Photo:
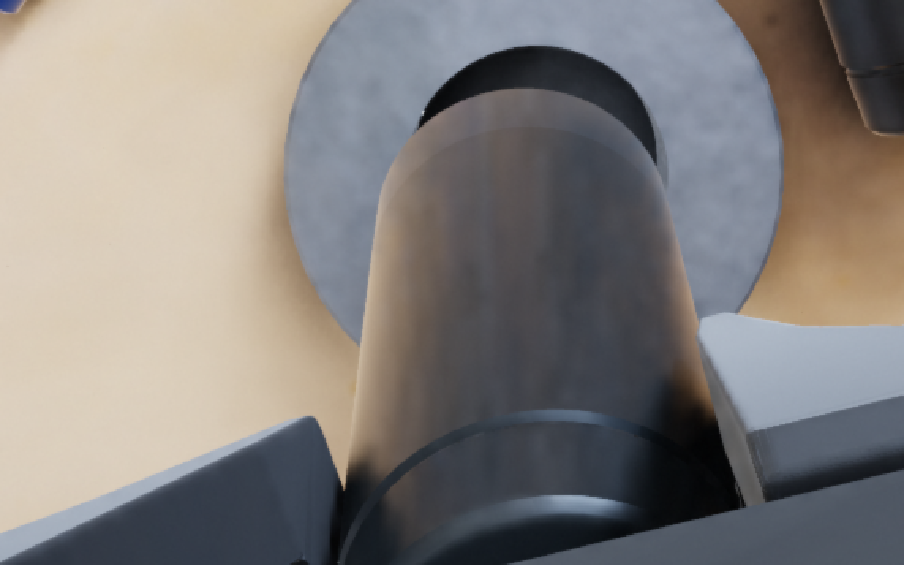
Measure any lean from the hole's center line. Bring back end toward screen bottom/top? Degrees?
Toward screen top, 13°
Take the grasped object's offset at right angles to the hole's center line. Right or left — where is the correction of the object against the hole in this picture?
Right
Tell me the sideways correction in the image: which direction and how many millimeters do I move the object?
Right, 2 mm
